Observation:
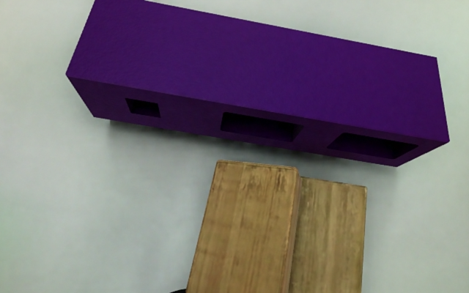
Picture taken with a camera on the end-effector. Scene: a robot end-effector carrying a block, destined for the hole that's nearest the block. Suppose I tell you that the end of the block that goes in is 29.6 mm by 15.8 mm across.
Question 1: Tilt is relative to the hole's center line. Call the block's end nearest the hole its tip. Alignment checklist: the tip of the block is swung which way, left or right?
right

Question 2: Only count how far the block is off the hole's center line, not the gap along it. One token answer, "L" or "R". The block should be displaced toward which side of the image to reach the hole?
L

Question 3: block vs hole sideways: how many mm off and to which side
1.6 mm, right
